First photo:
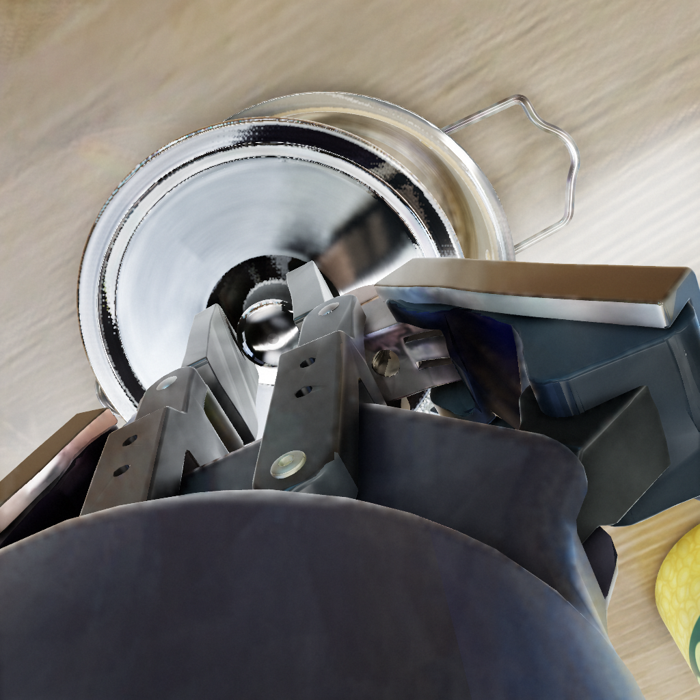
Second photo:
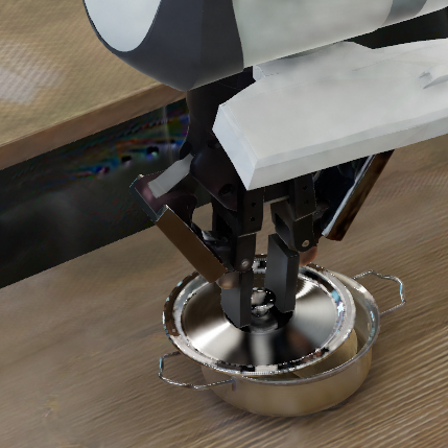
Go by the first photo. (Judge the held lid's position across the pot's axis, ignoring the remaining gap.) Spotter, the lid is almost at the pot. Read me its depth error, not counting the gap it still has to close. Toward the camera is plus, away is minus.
-6.6 mm

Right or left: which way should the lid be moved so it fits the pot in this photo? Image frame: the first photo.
right
